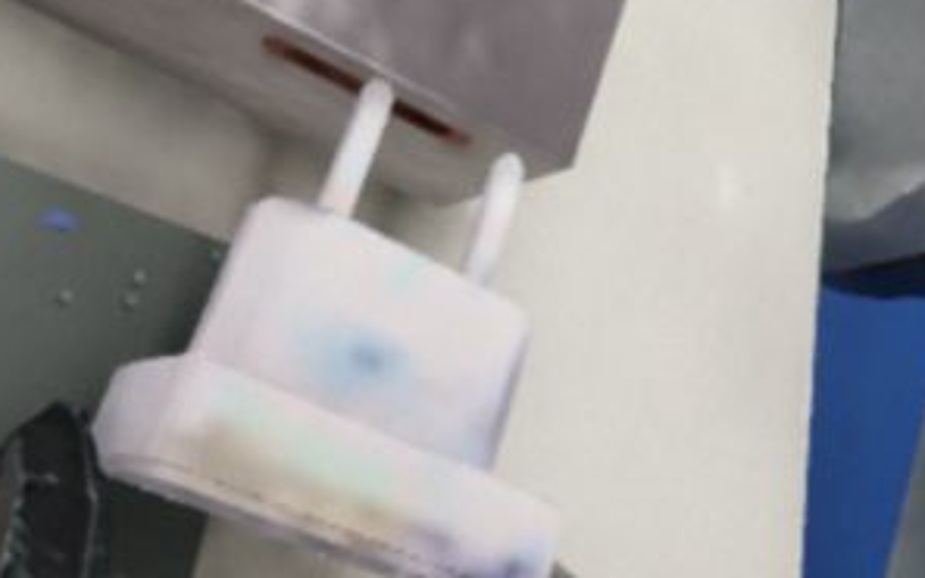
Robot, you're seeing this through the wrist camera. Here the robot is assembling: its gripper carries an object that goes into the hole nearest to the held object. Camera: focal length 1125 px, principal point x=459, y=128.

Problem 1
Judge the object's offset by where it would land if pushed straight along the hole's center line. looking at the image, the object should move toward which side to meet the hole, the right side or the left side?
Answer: the left side
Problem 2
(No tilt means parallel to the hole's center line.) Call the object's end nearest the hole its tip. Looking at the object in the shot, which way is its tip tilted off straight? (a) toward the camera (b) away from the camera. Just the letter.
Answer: b
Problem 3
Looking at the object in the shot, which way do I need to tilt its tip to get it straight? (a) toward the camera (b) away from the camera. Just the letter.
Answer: a
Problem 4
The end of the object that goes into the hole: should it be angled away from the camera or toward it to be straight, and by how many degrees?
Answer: Toward the camera, 4°
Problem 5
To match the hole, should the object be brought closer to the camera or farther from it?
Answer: Farther
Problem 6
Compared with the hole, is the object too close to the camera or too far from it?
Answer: Too close
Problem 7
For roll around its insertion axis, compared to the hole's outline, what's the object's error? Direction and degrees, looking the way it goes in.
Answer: Clockwise 4°
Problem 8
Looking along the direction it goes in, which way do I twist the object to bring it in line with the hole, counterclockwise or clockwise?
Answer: Twist it 4° counterclockwise.
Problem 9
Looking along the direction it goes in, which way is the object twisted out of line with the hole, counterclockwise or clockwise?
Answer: It's twisted 4° clockwise out of line.
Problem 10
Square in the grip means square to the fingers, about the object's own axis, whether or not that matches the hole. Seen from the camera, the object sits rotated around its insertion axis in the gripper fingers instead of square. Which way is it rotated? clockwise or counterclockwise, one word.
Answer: clockwise
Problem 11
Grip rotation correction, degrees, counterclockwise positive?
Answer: +3°
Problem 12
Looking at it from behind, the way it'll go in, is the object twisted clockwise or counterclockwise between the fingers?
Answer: clockwise
